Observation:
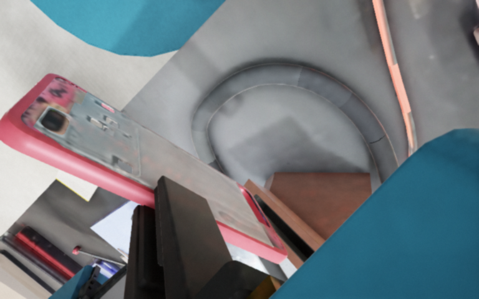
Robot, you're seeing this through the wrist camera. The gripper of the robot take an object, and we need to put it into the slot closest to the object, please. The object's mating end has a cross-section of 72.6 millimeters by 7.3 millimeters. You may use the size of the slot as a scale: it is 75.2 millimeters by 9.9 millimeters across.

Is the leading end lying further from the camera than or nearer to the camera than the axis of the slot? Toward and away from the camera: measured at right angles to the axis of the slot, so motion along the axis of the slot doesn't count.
Nearer

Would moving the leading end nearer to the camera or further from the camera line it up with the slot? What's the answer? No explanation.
Further

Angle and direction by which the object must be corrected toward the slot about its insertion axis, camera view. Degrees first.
8° counterclockwise

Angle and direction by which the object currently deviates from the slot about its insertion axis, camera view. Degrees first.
8° clockwise

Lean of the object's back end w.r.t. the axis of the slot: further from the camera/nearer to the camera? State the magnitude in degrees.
Further, 4°

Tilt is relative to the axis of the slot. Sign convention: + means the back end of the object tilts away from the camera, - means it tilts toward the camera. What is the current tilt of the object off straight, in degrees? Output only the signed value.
+4

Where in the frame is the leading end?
(265, 222)

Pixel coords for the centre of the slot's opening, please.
(279, 226)

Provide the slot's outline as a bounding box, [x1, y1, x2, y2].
[251, 196, 316, 265]

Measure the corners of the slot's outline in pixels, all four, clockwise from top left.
(258, 196), (316, 254), (307, 265), (251, 205)

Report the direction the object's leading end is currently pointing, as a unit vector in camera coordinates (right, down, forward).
[0.69, 0.49, 0.53]

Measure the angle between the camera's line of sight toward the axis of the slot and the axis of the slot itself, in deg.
40°

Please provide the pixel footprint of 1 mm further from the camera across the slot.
1.0

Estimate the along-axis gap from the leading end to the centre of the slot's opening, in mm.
26 mm

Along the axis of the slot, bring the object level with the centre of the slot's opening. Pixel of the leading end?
(286, 233)

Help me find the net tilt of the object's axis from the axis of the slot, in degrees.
4°
